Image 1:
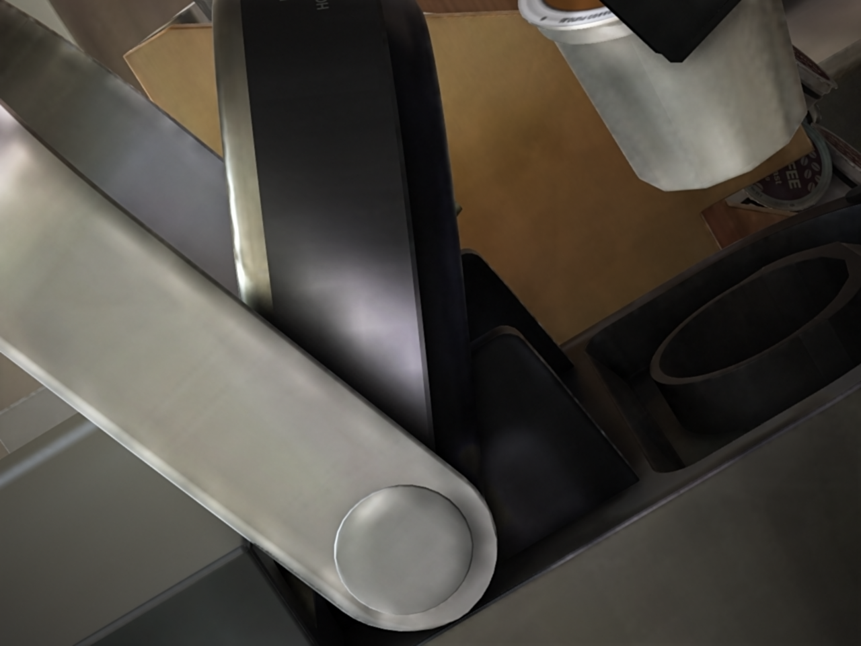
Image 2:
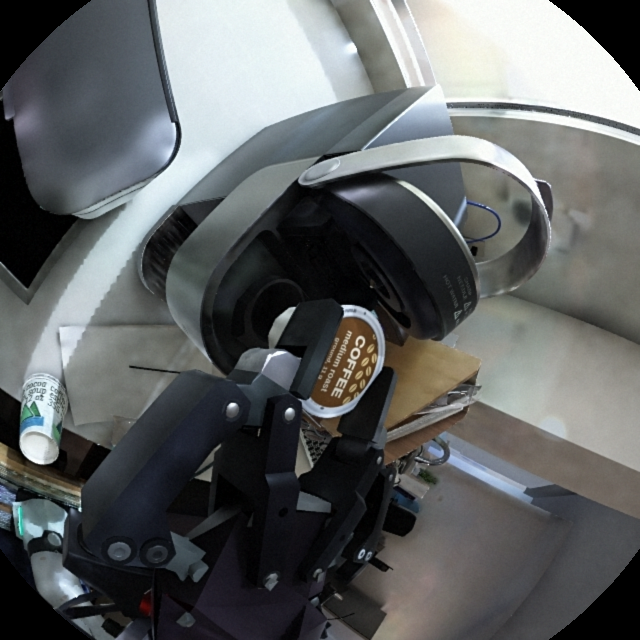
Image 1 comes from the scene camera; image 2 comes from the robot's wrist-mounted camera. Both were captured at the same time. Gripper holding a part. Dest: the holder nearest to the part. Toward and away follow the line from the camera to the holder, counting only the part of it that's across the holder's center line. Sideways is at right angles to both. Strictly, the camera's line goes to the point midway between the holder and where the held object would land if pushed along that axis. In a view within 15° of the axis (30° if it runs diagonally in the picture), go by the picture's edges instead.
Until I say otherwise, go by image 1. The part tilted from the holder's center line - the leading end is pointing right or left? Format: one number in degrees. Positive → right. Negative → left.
-4
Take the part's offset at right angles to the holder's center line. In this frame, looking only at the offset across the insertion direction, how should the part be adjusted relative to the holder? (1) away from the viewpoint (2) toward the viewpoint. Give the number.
1
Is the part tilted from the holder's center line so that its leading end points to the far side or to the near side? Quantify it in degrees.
14° to the far side
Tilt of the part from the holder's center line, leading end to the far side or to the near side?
far side
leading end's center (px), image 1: (721, 137)
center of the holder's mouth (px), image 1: (753, 317)
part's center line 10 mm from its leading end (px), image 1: (704, 97)
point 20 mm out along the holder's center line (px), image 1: (709, 240)
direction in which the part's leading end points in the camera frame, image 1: [0.44, 0.76, 0.49]
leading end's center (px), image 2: (297, 338)
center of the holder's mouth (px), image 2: (278, 313)
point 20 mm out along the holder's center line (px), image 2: (296, 322)
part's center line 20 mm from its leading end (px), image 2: (315, 348)
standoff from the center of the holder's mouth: 41.0 mm
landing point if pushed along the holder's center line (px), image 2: (258, 316)
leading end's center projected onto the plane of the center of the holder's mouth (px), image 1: (814, 304)
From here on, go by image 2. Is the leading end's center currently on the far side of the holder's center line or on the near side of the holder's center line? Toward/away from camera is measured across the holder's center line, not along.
near side
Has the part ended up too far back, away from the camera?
No
